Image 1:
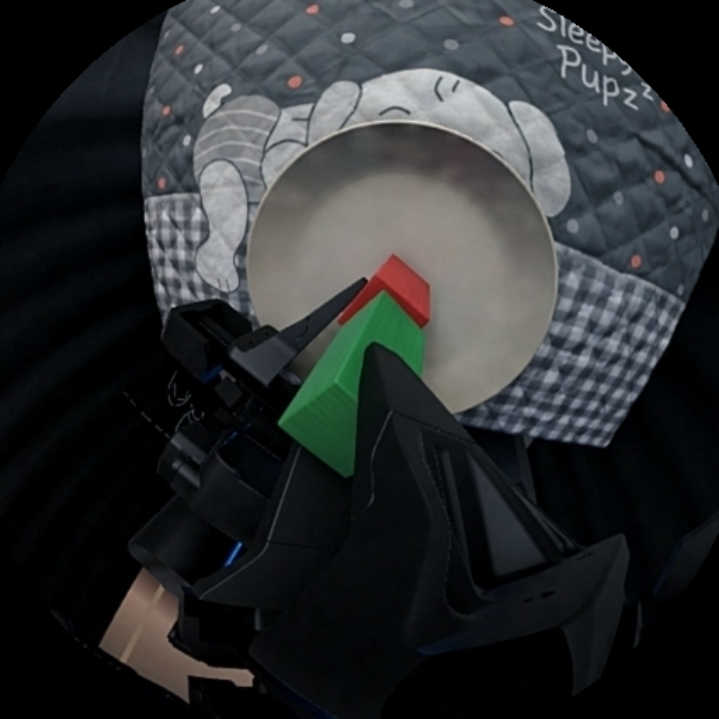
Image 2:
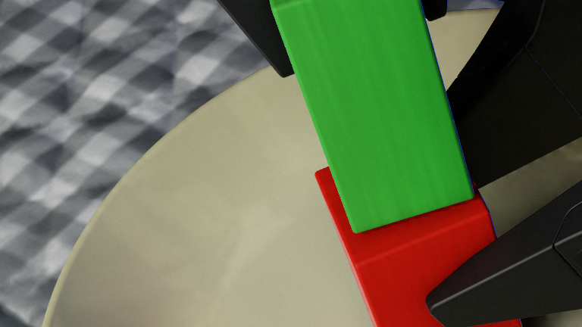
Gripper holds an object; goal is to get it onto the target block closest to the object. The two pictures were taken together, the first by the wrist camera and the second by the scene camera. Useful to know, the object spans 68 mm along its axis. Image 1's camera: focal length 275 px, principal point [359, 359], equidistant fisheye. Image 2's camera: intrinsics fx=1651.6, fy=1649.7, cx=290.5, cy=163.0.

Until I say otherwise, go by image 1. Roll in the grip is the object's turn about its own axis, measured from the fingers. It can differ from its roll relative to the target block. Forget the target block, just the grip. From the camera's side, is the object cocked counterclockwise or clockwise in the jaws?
clockwise

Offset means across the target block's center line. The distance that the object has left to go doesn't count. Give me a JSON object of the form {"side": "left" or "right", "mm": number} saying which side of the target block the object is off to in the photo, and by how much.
{"side": "right", "mm": 2.4}

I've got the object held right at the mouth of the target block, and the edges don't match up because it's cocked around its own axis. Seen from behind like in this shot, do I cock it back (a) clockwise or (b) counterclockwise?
b

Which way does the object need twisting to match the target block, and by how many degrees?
Counterclockwise, 7°

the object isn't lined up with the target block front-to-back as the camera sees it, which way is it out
back, away from the camera

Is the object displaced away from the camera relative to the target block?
Yes
